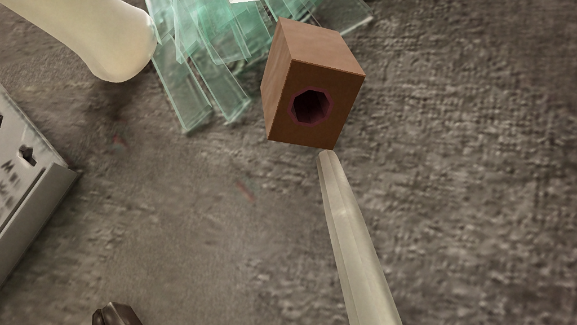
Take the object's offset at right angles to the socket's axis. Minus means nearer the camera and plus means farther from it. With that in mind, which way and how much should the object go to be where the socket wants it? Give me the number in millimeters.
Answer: -2.7 mm

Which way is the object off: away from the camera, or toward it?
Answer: away
